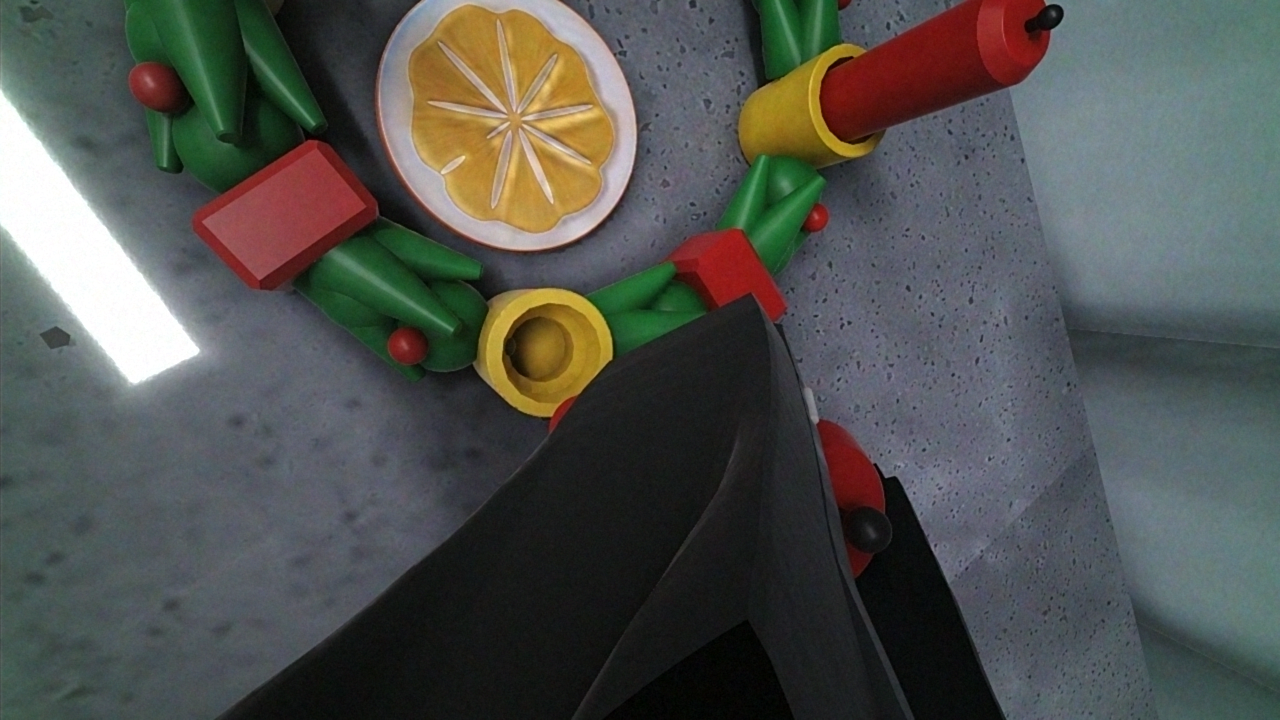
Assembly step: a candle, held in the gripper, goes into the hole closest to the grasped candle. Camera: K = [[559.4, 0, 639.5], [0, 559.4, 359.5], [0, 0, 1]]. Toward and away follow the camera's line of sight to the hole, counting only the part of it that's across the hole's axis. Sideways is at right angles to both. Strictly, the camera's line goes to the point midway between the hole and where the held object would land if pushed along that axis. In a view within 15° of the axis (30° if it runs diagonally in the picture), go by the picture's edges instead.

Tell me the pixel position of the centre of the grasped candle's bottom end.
(579, 427)
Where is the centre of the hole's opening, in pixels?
(553, 353)
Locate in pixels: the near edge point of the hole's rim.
(509, 328)
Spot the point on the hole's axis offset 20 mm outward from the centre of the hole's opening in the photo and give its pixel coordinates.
(587, 366)
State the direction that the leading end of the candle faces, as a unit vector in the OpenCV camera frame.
[-0.45, -0.02, 0.89]
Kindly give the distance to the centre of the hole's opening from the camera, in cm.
10.5 cm
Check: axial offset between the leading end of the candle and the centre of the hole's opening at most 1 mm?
no
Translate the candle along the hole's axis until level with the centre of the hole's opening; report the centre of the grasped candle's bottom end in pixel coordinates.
(570, 421)
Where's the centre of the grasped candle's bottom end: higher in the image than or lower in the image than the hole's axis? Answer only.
lower
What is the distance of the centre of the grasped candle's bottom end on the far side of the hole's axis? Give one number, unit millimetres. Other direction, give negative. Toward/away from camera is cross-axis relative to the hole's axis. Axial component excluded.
9.5
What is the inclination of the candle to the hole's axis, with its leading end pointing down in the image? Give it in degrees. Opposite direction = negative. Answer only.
6
